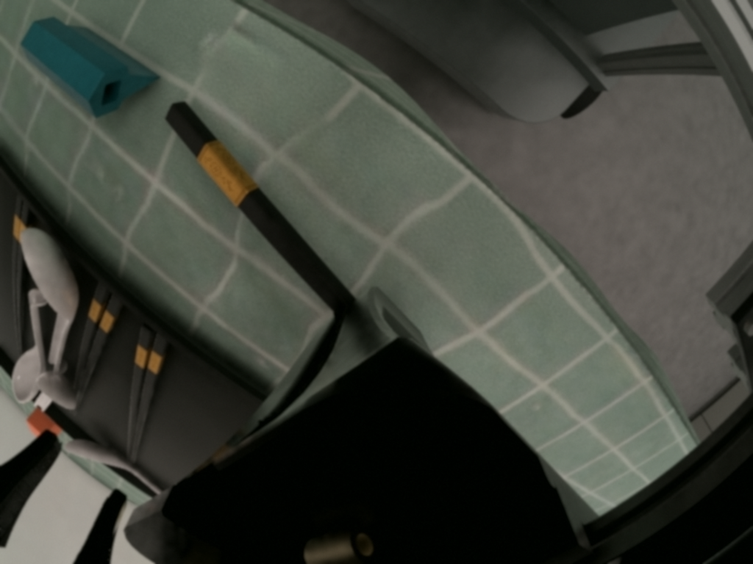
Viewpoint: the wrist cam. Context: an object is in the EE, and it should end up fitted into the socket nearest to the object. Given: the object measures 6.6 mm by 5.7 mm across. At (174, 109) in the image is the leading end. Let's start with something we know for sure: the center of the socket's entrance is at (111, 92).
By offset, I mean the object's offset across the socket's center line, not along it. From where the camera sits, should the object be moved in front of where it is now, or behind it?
behind
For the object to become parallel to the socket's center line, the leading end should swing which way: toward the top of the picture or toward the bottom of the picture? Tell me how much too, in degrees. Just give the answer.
Down, 11 degrees
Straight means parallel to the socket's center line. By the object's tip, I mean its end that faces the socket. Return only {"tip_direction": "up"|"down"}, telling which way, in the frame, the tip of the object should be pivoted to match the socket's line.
{"tip_direction": "down"}
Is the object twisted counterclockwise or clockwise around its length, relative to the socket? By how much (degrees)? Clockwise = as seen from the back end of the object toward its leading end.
Clockwise, 2 degrees
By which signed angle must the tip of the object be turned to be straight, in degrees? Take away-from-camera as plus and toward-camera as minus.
-2°
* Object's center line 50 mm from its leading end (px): (282, 235)
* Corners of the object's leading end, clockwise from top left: (171, 101), (185, 99), (176, 115), (162, 118)
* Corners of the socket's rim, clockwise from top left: (105, 84), (122, 79), (117, 100), (101, 106)
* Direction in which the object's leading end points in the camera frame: [-0.65, -0.74, -0.18]
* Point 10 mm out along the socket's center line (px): (128, 105)
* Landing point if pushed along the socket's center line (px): (117, 68)
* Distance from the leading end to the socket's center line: 9.1 mm
